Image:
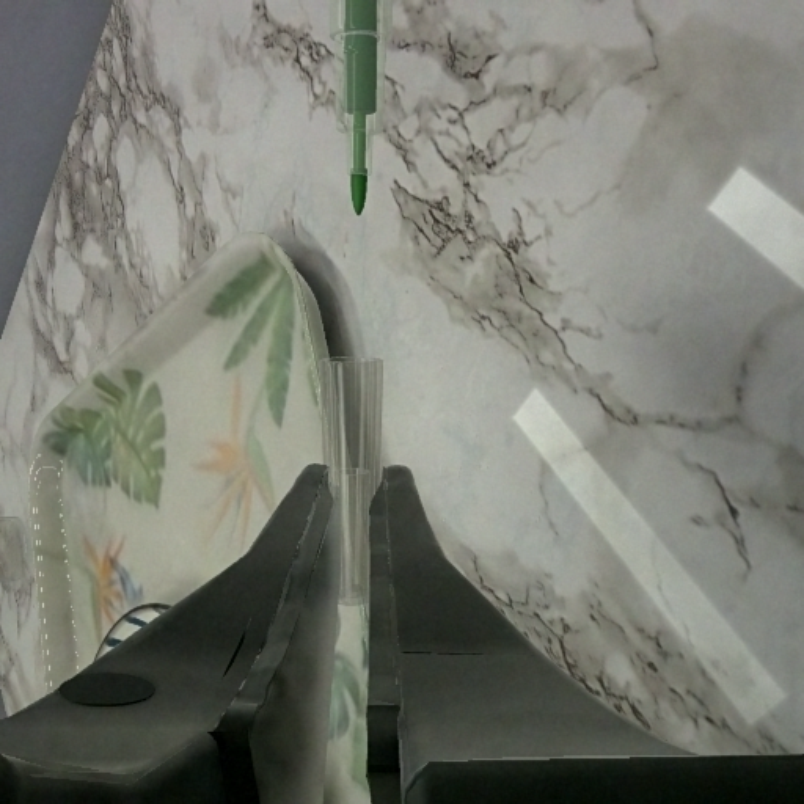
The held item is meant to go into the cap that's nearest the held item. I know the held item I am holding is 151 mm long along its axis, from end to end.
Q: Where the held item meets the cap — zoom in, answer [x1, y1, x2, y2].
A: [160, 0, 610, 450]
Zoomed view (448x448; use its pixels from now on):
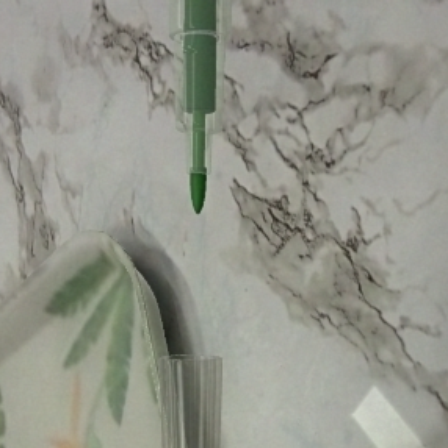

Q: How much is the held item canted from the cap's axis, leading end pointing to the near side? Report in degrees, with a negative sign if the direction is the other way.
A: 0

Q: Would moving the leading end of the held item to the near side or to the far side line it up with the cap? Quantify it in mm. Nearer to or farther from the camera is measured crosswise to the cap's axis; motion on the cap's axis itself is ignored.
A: Can't tell exactly from this view: somewhere between 4.0 mm to the near side and 9.0 mm to the far side. I'd look again from closer, or from another side.

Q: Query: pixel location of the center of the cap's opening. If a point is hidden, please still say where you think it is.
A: (190, 357)

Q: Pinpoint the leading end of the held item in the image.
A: (197, 214)

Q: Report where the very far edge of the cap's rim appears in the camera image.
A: (191, 355)

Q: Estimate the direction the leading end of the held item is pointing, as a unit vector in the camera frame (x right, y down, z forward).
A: [-0.02, 0.99, 0.13]

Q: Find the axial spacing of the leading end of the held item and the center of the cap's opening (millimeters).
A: 23.2 mm

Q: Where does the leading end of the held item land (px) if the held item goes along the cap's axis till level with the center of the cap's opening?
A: (197, 359)

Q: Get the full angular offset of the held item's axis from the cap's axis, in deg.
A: 1°
